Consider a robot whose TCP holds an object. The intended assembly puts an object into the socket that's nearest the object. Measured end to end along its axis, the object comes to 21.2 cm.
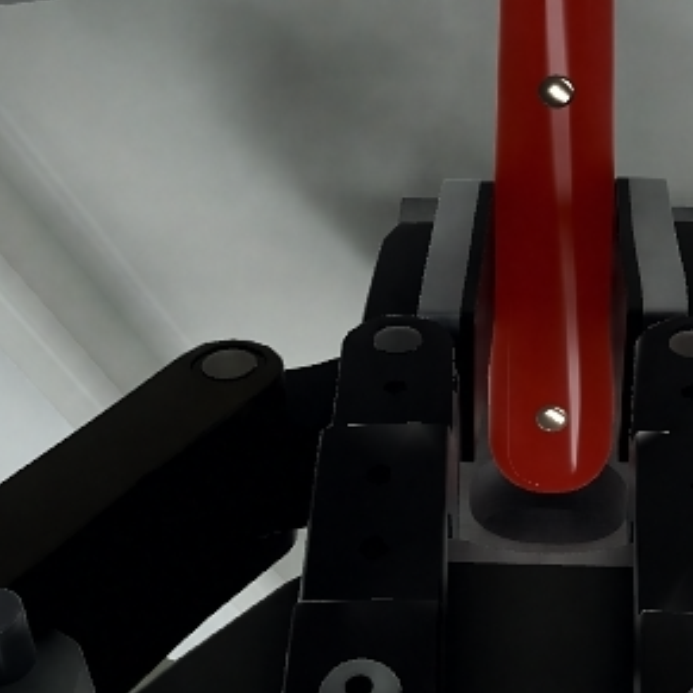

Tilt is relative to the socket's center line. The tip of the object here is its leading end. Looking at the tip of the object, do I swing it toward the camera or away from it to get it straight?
Away
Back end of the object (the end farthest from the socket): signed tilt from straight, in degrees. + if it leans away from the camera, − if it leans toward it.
10°
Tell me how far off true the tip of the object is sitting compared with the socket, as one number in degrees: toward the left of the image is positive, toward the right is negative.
-2°
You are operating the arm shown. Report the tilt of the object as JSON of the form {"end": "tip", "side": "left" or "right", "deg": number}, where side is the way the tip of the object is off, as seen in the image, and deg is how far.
{"end": "tip", "side": "right", "deg": 2}
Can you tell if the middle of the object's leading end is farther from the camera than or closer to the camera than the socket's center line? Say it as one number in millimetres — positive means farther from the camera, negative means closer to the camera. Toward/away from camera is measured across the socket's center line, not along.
0.5
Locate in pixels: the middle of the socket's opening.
(548, 496)
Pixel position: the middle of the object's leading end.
(549, 483)
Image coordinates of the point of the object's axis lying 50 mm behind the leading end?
(554, 189)
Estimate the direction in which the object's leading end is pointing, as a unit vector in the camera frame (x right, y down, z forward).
[0.03, 0.86, 0.50]
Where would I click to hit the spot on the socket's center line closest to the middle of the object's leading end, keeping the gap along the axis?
(549, 485)
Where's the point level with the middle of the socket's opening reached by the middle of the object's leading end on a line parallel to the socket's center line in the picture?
(548, 494)
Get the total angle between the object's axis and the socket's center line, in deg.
10°
